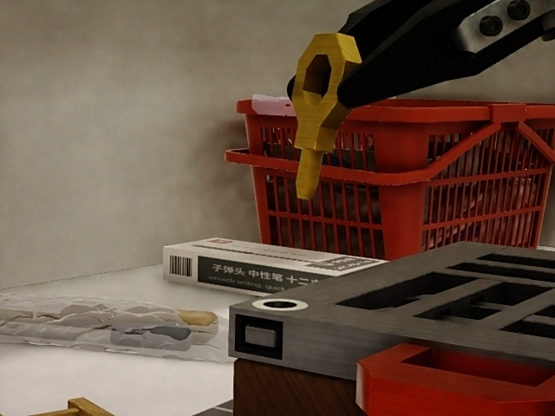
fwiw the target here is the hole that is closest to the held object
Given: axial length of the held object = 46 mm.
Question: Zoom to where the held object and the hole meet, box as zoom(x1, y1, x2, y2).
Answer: zoom(240, 100, 520, 380)
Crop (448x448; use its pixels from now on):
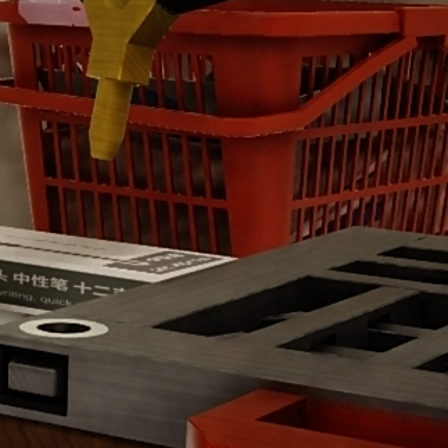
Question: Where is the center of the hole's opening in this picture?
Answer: (63, 328)
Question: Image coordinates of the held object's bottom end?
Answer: (101, 159)
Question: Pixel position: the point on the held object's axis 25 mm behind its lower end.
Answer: (129, 15)
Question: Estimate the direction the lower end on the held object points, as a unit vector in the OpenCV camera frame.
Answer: [-0.19, 0.98, 0.04]
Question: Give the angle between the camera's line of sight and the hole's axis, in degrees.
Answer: 78°
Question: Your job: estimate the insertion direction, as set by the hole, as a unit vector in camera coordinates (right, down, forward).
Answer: [-0.02, 0.99, 0.12]
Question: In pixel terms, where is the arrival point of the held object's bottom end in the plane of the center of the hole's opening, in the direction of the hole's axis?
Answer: (97, 319)
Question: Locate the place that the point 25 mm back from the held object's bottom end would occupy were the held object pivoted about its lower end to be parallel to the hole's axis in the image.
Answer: (105, 12)
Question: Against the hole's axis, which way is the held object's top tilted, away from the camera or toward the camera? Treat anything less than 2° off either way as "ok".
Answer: away
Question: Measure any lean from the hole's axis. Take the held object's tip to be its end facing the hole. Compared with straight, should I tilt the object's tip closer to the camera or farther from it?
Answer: Farther from the camera.
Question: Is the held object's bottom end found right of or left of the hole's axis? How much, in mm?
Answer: right, 5.7 mm
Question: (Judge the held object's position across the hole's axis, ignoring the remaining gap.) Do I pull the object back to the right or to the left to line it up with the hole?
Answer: left
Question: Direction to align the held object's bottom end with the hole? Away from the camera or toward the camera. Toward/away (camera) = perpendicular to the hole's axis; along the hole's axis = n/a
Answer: toward
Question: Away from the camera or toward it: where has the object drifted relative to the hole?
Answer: Away from it
